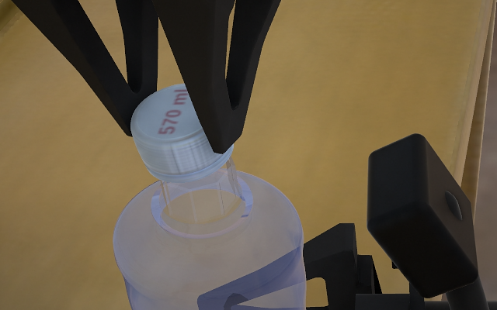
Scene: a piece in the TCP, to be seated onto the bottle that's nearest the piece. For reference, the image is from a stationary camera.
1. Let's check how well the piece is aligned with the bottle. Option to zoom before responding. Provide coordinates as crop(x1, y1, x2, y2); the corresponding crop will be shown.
crop(120, 60, 260, 200)
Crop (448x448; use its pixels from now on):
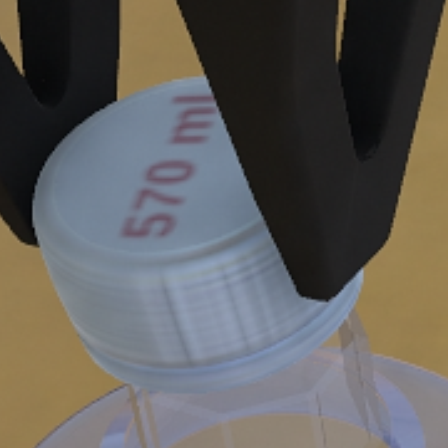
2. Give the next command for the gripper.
Swing the piece's upper end 6° right and 2° to the far side, pivoting on its lower end. Move the piece 0.0013 m right and 0.0030 m to the near side. Then push it straight on.
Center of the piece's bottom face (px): x=221, y=293
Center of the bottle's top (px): x=241, y=338
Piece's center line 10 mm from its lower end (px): x=199, y=225
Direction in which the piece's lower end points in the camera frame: [0.19, 0.73, 0.66]
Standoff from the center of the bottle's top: 0.0042 m
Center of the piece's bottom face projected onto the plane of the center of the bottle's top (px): x=226, y=323
